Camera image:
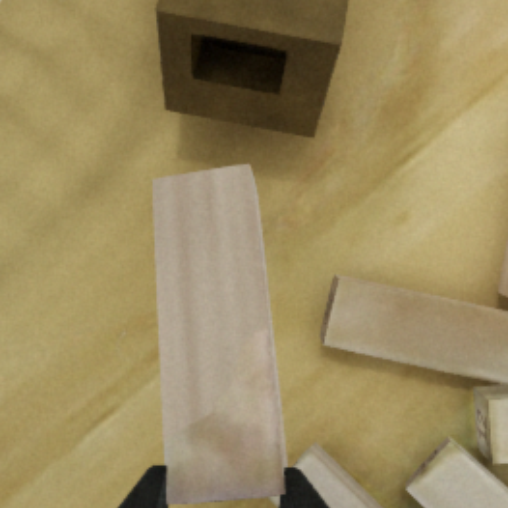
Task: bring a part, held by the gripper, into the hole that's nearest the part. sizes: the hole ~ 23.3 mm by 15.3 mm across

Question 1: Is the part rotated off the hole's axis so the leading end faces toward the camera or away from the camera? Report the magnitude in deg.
Toward, 1 degree
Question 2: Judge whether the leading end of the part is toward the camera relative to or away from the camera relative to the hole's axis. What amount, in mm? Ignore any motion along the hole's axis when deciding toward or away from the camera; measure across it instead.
Toward, 0.4 mm
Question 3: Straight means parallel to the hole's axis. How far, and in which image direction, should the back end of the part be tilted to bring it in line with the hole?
16° to the left
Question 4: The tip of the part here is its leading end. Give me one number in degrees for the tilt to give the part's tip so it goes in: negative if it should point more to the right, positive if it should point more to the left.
-16°
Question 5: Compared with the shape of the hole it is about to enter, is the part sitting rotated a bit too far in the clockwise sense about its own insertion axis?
No
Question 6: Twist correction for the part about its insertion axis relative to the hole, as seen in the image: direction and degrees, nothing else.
clockwise 12°
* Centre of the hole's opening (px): [237, 65]
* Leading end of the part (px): [206, 184]
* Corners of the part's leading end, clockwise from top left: [151, 178], [249, 162], [257, 191], [168, 205]
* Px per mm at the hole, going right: 4.1
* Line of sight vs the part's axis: 61 degrees
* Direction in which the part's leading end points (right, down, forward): [-0.09, -0.94, 0.32]
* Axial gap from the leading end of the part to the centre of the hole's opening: 35.4 mm
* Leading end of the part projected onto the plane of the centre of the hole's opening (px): [235, 64]
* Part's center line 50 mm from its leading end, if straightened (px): [153, 405]
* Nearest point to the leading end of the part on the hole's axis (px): [208, 186]
